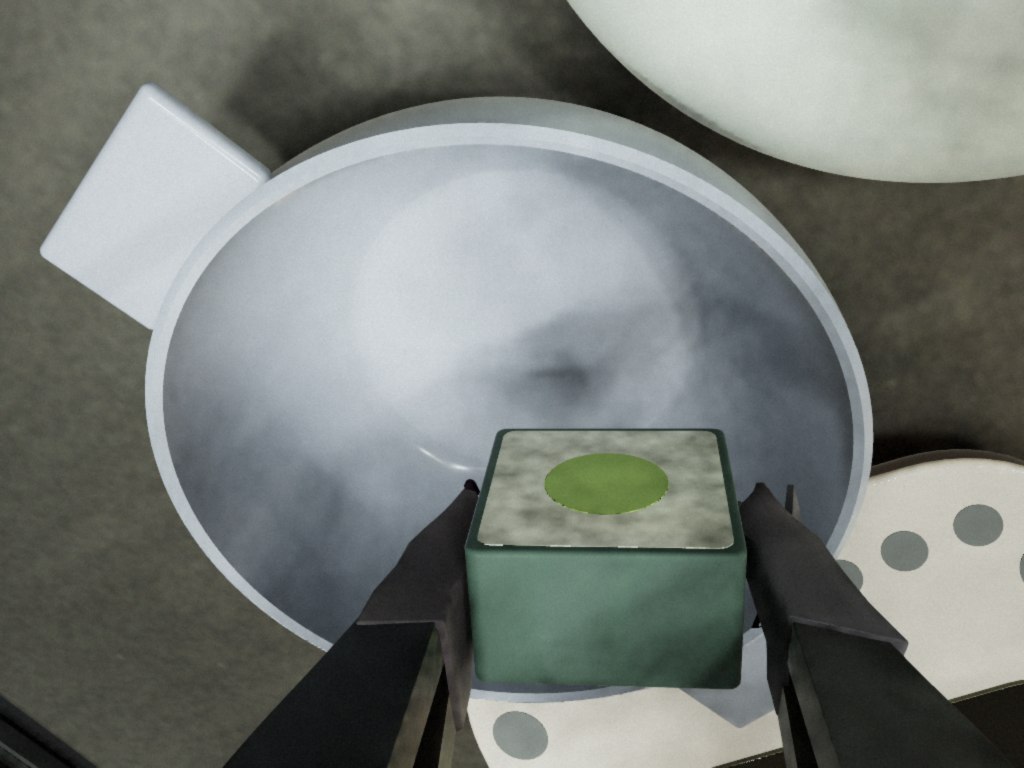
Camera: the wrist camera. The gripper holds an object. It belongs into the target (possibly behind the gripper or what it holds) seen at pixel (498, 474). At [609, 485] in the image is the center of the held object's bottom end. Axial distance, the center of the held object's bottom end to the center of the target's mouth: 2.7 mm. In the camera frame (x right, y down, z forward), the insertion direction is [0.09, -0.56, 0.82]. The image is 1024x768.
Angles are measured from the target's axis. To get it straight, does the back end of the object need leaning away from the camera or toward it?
Away from the camera

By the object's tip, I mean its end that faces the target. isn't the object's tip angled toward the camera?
no

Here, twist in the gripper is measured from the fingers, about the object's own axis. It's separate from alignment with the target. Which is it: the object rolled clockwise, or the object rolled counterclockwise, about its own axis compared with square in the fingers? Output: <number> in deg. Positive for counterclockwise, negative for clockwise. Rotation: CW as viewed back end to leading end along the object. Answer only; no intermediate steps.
0

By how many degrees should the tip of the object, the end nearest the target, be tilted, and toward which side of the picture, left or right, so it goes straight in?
2° to the left

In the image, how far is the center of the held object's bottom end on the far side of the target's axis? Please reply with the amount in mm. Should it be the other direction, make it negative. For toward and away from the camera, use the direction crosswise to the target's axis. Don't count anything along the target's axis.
-2.3

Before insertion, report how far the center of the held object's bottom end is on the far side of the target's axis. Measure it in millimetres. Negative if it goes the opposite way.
-2.3

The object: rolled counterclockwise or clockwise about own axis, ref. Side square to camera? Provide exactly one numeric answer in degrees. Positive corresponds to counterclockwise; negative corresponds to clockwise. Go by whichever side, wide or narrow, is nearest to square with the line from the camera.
3
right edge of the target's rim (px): [847, 508]
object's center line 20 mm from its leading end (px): [607, 553]
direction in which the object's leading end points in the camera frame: [0.11, -0.40, 0.91]
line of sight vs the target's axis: 40°
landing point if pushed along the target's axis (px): [610, 474]
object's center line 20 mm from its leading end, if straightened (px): [608, 573]
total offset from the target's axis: 18.7 mm
